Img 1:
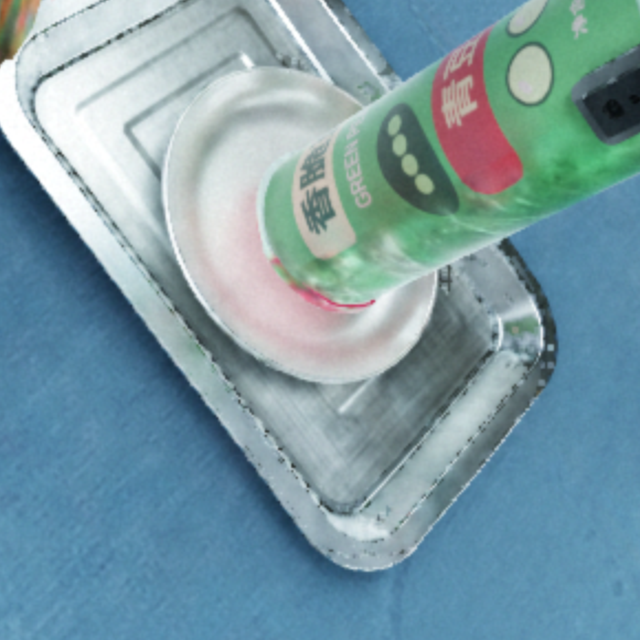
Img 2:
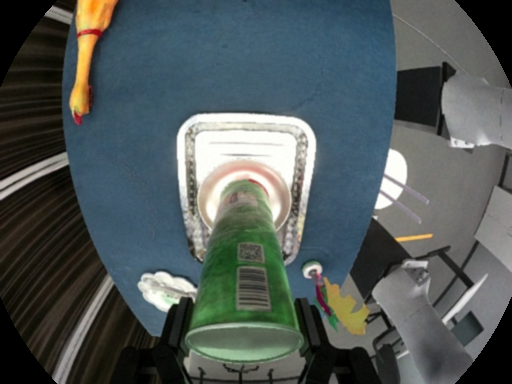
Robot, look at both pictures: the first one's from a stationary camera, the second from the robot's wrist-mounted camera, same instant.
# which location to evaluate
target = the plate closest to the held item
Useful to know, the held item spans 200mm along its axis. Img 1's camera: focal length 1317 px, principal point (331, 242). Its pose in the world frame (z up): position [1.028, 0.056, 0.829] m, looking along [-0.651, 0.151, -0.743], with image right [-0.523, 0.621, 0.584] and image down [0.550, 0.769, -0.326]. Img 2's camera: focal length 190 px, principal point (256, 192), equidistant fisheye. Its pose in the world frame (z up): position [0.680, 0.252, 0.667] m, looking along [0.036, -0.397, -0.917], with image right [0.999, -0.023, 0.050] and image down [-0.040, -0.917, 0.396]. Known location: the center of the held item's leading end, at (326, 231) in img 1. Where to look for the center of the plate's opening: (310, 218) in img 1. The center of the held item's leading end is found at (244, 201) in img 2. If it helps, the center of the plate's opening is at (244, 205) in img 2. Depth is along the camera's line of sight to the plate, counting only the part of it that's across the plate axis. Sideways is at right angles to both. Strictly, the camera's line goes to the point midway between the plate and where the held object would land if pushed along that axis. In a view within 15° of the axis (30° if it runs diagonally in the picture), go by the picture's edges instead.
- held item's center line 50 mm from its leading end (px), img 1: (402, 188)
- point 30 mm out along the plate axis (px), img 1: (354, 193)
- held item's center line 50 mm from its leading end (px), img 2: (244, 220)
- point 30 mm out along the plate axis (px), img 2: (244, 215)
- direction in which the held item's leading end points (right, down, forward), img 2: [-0.05, -0.39, 0.92]
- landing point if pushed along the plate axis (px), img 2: (244, 200)
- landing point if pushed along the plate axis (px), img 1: (321, 234)

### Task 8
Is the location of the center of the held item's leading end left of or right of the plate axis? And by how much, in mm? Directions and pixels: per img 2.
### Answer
right, 0.4 mm

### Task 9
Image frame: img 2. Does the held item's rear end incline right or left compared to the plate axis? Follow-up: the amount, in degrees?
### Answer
0°

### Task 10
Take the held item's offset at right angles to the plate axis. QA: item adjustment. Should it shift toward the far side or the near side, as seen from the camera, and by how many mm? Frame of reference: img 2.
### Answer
Far side, 7.6 mm

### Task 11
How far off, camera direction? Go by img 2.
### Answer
7.6 mm too close to the camera.

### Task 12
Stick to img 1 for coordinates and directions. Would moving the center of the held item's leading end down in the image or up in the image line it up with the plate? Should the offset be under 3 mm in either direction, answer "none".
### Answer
up

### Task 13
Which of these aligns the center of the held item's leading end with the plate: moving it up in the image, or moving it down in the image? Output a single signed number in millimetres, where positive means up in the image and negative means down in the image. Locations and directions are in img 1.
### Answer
7.6

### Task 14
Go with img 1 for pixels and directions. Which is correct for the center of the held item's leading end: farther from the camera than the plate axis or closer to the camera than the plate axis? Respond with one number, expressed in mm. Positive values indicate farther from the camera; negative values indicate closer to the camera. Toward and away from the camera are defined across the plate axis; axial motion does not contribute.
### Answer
0.7
